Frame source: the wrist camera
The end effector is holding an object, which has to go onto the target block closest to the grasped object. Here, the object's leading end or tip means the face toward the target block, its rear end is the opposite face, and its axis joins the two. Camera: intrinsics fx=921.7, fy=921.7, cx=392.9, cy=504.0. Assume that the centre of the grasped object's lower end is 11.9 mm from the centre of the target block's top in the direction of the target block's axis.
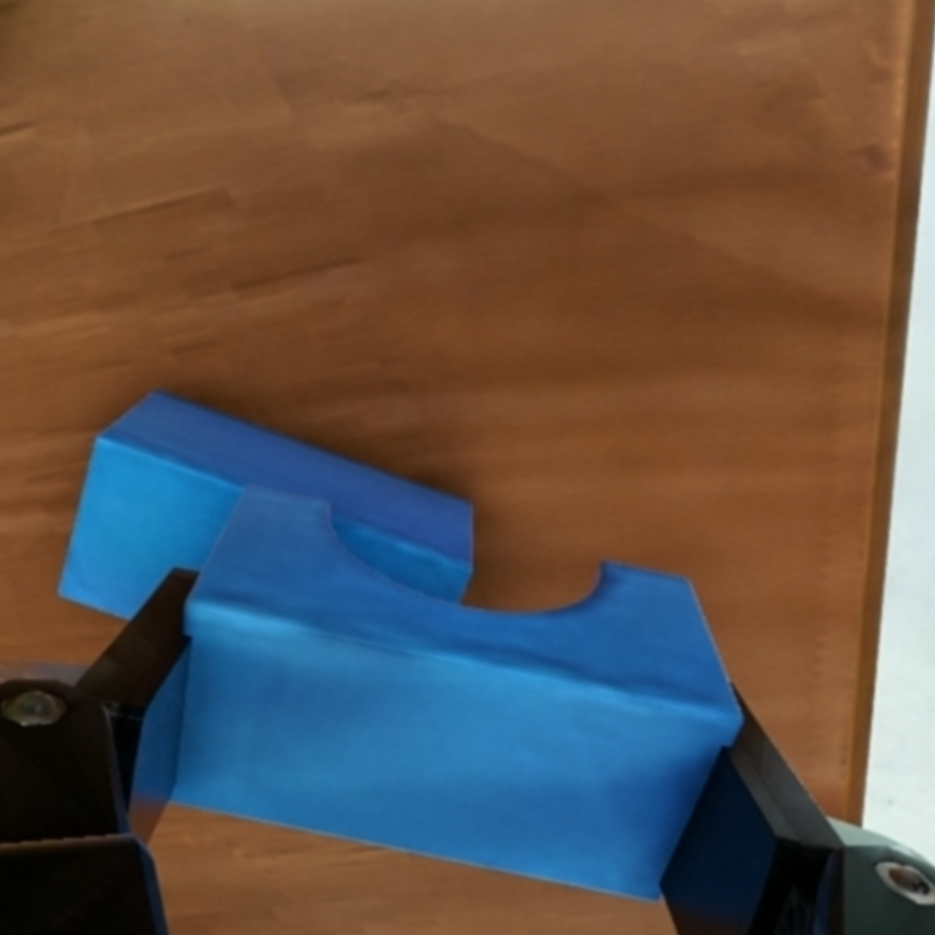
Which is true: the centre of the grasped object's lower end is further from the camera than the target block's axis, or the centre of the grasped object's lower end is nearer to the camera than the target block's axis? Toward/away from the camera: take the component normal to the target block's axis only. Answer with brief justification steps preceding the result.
Leading end at (445, 618), target block at (260, 583)
Gap along the axis ≈ 11.9 mm
Pushed straight on, it lands at (447, 580)
Its miss has a component of 49.9 px nearer to the camera
Scale that way ≈ 5.84 px/mm
Offset = 49.9 / 5.84 = 8.5 mm
Final answer: nearer
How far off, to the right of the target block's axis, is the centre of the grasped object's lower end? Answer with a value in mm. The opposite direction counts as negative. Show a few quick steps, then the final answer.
Leading end at (445, 618), target block at (260, 583)
Gap along the axis ≈ 11.9 mm
Pushed straight on, it lands at (447, 580)
Its miss has a component of 180.5 px to the right
Scale that way ≈ 6.53 px/mm
Offset = 180.5 / 6.53 = 27.6 mm
Final answer: 27.6
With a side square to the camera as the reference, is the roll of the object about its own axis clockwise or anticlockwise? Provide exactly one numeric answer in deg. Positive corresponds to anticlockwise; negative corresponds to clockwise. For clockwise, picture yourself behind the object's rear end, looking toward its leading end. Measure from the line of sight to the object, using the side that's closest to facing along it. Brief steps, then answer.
Across its leading end, its midline runs from (234, 574) to (656, 662)
Square to the camera, that would run from (233, 603) to (665, 633)
So it's rolled about 9° clockwise
Final answer: -9
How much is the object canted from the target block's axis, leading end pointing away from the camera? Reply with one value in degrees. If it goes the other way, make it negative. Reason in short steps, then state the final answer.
If it were straight, the object would be seen about 28° from end-on
It's seen about 33° from end-on
Its rear end leans 33 - 28 = 5° further from the camera, so its leading end points nearer to the camera
Final answer: -5
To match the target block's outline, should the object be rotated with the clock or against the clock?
with
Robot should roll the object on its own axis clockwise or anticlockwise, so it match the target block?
clockwise
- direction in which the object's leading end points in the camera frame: [0.08, -0.44, 0.89]
